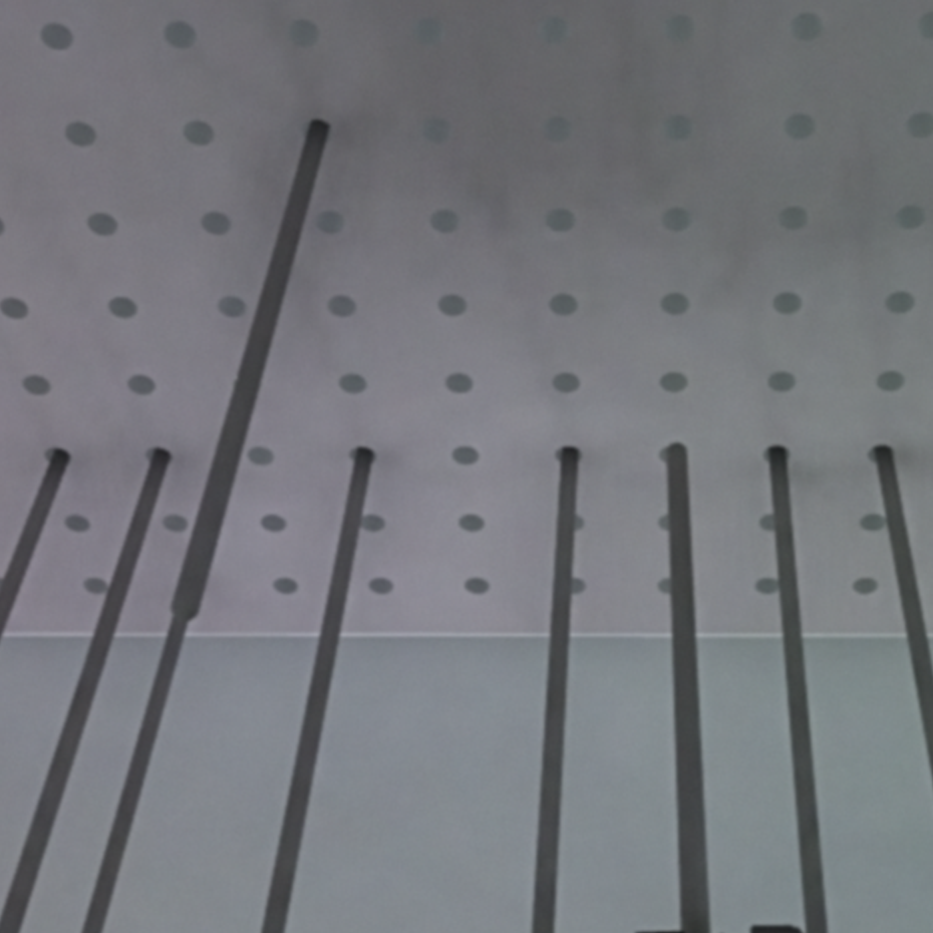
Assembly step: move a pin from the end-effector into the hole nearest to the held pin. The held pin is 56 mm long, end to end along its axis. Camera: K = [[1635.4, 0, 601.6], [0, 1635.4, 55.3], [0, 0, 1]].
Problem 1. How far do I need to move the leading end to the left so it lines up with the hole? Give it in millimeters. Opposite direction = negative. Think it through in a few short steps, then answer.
Leading end at x=676, y=446, hole at x=675, y=303
Gap along the axis ≈ 16.2 mm
Pushed straight in, it lands at x=674, y=307
Its miss has a component of 1.0 px to the left
Scale that way ≈ 11.3 px/mm
Offset = 1.0 / 11.3 = 0.1 mm
Answer: -0.1

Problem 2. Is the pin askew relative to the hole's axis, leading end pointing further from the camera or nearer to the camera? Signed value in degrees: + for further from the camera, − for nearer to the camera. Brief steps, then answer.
If it were straight, the pin would be seen about 48° from end-on
It's seen about 37° from end-on
Its rear end leans 48 - 37 = 11° nearer to the camera, so its leading end points further from the camera
Answer: +11

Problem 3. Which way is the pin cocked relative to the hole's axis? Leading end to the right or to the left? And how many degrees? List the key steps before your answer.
Leading end at x=676, y=446
30 mm back along its center line: x=688, y=737
If it were straight, that would be at x=682, y=797
The difference has a component of 6.8 px to the right
At about 15.51 px/mm, that's 6.8 / 15.51 = 0.4 mm
Its rear end leans asin(0.4 / 30) = 1° that way, so its leading end points to the left
Answer: 1° left

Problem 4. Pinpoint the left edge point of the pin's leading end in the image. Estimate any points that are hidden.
x=665, y=446

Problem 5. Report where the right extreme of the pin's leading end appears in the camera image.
x=687, y=446

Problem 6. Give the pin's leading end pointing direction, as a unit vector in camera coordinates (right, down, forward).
[0.02, -0.40, 0.92]

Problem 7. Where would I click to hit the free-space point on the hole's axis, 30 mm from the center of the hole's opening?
x=680, y=586
